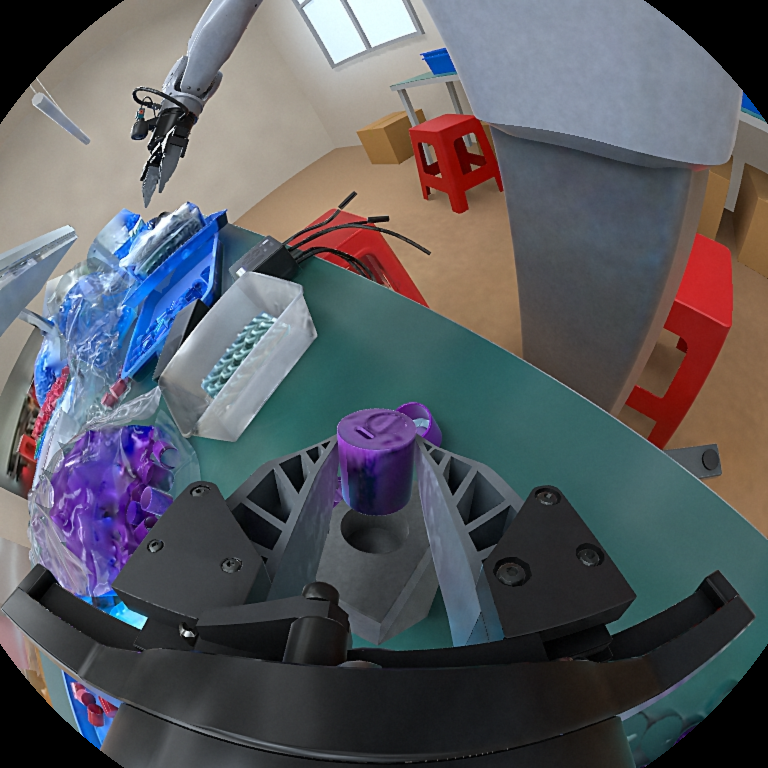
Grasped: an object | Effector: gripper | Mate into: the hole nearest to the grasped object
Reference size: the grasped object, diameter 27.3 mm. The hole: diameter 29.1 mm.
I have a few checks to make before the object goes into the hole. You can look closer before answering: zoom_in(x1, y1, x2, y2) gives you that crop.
zoom_in(290, 360, 530, 600)
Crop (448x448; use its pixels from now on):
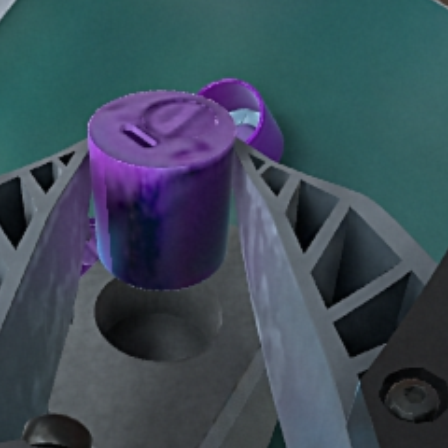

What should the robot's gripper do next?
Tilt the object's rear end 3° right, pivoting on its leading end. Shift the object 2 mm toward the camera. Then push it straight in.

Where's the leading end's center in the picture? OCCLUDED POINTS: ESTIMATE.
(162, 245)

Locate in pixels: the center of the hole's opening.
(158, 311)

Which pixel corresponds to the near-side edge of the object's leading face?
(159, 292)

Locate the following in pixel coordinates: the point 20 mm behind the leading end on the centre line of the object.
(162, 169)

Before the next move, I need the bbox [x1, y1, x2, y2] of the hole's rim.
[94, 266, 221, 361]

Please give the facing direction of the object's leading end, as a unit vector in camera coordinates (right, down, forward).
[-0.01, 0.91, 0.40]

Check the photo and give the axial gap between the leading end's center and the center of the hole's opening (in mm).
19

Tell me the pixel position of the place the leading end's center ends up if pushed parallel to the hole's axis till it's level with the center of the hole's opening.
(158, 303)

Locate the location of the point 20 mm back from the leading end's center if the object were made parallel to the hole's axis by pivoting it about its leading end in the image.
(167, 169)

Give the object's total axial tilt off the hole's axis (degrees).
3
